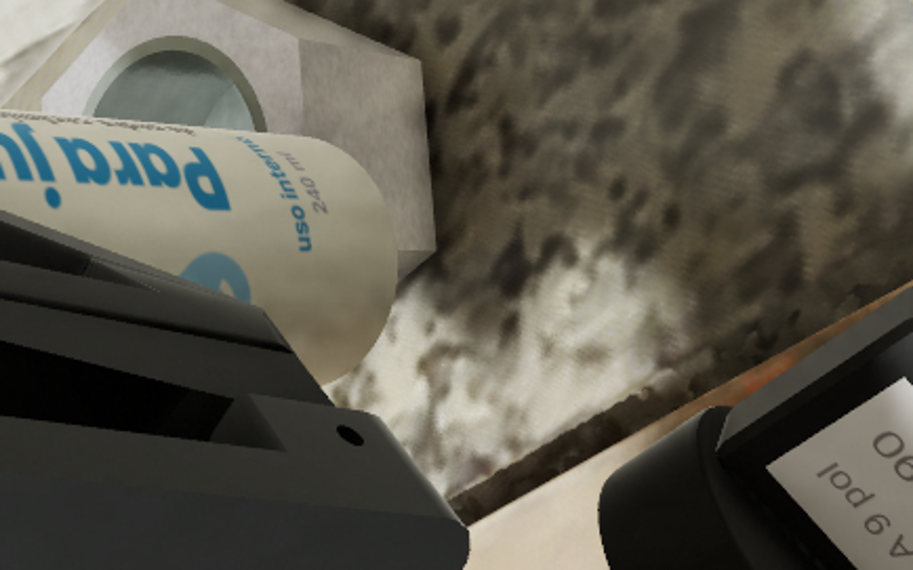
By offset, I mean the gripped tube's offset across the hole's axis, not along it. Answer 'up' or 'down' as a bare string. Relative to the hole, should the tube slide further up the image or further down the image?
up
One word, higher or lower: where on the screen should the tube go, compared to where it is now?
higher
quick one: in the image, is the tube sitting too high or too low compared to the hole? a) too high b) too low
b
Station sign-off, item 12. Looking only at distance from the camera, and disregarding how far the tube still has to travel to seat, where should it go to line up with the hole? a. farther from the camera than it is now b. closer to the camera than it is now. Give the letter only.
a
